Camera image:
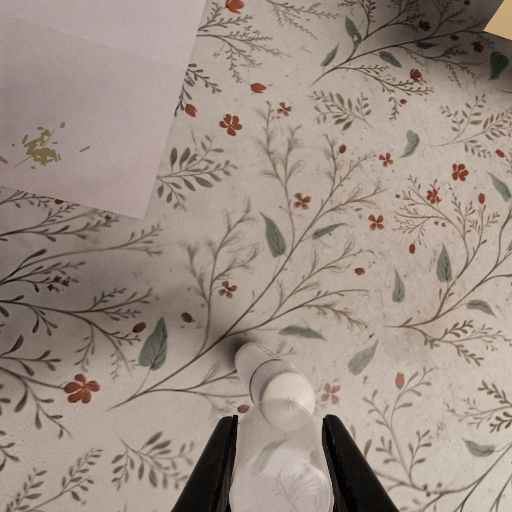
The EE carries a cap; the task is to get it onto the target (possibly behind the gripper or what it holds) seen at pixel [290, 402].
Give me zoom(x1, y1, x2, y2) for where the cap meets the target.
zoom(150, 292, 370, 512)
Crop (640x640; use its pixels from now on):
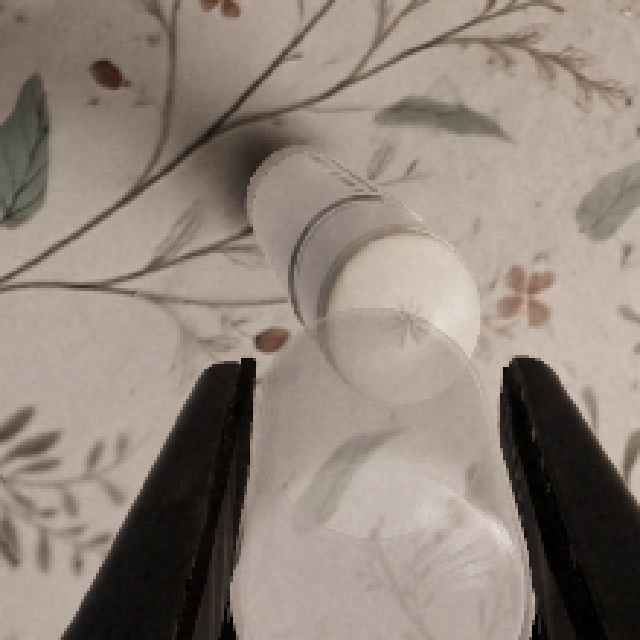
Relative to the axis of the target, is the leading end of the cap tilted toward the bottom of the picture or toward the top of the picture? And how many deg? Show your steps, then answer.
Leading end at (372, 425)
20 mm back along its center line: (379, 559)
If it were straight, that would be at (426, 521)
The difference has a component of 37.5 px toward the bottom of the picture
At about 12.53 px/mm, that's 37.5 / 12.53 = 3.0 mm
Its back end leans asin(3.0 / 20) = 9° that way, so its leading end points toward the top of the picture
Final answer: Up, 9 degrees
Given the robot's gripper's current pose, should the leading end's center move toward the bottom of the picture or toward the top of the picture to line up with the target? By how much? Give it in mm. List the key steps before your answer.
Leading end at (372, 425), target at (407, 322)
Gap along the axis ≈ 21.4 mm
Pushed straight on, it lands at (333, 357)
Its miss has a component of 30.9 px toward the bottom of the picture
Scale that way ≈ 7.96 px/mm
Offset = 30.9 / 7.96 = 3.9 mm
Final answer: Up, 3.9 mm
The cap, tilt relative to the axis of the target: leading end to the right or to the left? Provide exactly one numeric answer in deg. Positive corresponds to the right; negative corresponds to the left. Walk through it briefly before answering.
Leading end at (372, 425)
20 mm back along its center line: (379, 559)
If it were straight, that would be at (426, 521)
The difference has a component of 45.7 px to the left
At about 11.12 px/mm, that's 45.7 / 11.12 = 4.1 mm
Its back end leans asin(4.1 / 20) = 12° that way, so its leading end points to the right
Final answer: +12
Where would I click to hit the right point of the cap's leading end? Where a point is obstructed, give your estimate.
(492, 431)
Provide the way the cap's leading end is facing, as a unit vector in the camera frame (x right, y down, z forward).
[0.04, 0.00, 1.00]
